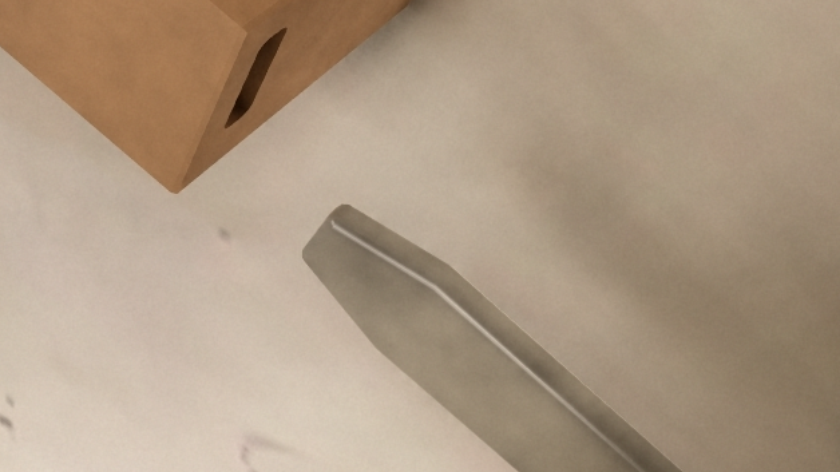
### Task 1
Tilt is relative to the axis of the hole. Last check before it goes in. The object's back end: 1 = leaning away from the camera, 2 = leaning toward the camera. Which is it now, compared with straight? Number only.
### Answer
1

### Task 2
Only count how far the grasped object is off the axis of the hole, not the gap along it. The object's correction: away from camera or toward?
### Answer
Away from the camera.

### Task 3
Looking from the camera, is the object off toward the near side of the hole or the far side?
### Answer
Near side

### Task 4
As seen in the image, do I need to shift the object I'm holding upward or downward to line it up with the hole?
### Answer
upward
